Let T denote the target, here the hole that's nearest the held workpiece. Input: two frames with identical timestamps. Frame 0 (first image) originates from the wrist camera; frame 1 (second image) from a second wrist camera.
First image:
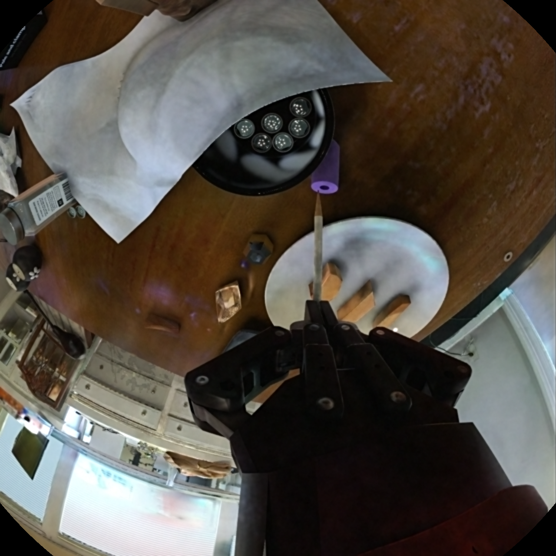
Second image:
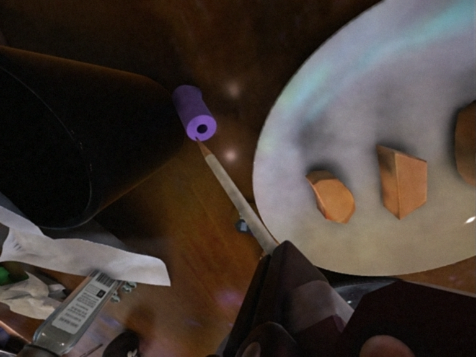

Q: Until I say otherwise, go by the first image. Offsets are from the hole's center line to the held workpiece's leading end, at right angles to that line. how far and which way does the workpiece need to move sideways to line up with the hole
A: 4.5 mm right

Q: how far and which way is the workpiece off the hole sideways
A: 4.5 mm left

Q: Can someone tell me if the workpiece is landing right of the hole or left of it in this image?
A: It's landing left of it.

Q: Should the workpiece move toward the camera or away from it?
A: away

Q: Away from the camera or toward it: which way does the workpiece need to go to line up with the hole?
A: away

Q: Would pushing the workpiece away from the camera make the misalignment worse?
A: No

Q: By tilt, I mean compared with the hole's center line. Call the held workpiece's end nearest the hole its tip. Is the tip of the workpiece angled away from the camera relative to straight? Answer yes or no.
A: no

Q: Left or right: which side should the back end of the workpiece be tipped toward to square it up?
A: Left

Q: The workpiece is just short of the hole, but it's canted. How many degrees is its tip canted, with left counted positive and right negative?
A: +5°

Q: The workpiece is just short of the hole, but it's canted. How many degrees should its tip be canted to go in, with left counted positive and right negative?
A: -5°
